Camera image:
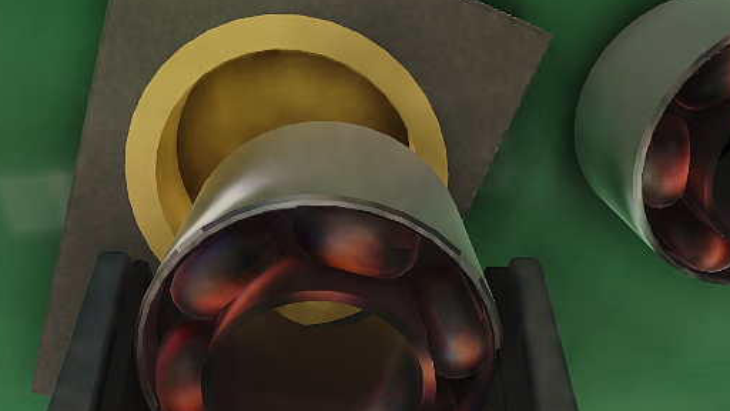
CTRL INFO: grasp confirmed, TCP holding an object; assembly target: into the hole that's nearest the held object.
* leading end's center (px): (325, 258)
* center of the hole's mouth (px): (288, 187)
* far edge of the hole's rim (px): (277, 301)
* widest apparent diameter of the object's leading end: 276 px
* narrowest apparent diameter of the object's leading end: 250 px
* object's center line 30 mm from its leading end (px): (320, 360)
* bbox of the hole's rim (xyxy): [156, 49, 418, 302]
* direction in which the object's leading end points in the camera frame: [-0.02, -0.48, 0.88]
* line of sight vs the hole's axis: 19.2°
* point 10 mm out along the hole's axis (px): (284, 207)
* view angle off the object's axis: 25.3°
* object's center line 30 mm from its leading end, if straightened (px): (322, 358)
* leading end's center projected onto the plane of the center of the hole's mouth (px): (327, 225)

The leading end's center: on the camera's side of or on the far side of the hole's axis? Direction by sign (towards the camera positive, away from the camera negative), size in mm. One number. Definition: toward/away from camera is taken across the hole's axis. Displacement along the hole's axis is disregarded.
-6.3

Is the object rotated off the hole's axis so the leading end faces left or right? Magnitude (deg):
right, 0.3°

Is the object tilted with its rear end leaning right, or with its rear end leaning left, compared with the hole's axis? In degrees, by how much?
left, 0.3°

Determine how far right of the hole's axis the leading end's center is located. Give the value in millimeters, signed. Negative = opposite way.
+7.7

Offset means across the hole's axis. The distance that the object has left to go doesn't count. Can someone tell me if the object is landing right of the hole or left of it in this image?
It's landing right of it.
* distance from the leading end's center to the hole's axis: 10.0 mm
